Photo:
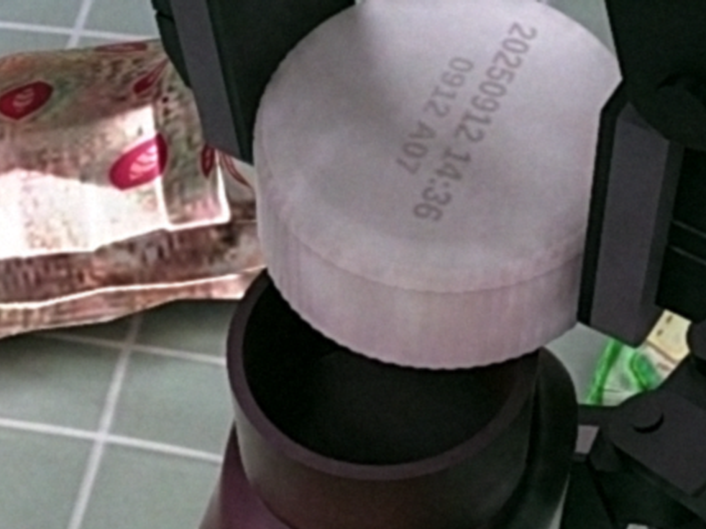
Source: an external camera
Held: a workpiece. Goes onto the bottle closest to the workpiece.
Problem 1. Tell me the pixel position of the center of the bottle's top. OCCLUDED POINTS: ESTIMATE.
(380, 345)

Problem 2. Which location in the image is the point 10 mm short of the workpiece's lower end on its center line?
(445, 157)

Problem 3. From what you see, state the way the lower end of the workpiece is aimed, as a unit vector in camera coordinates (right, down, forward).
[0.06, 0.44, 0.89]

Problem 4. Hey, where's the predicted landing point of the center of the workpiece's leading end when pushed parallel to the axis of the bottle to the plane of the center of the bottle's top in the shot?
(440, 239)

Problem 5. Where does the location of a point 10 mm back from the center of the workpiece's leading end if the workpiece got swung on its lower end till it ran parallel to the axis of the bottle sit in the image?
(443, 158)

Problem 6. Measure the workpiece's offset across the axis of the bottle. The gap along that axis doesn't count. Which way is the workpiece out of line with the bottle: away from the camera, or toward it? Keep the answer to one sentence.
It is out of line away from the camera.

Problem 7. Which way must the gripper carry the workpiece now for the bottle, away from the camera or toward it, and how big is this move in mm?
Toward the camera, 15 mm.

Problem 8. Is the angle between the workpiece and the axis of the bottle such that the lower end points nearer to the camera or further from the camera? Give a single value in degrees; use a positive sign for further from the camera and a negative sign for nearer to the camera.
-1

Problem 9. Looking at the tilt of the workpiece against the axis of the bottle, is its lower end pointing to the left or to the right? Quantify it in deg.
Left, 2°
